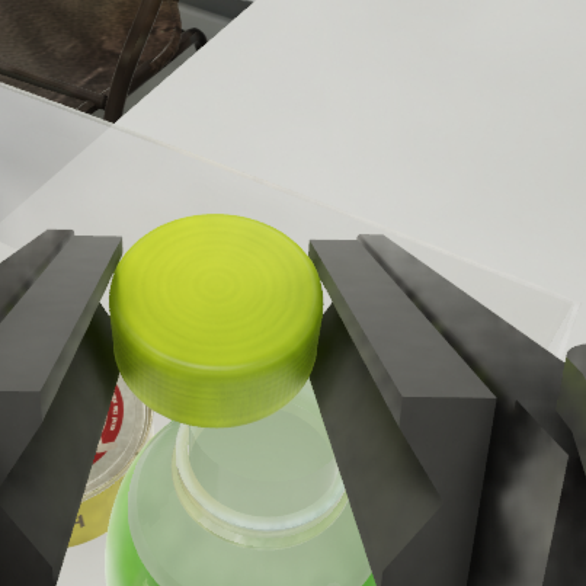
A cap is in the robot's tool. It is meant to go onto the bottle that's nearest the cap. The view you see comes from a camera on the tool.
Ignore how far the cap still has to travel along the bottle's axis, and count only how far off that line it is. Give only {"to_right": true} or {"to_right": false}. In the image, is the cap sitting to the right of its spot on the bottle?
{"to_right": false}
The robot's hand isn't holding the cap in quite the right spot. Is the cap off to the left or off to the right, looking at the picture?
It's off to the left.
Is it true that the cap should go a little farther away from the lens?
No
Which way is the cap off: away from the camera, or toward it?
away
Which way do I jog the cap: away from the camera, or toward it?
toward
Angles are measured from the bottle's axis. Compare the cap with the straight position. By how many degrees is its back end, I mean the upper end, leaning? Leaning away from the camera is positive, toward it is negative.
-3°
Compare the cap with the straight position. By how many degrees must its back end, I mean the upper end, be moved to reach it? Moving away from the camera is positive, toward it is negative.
+3°
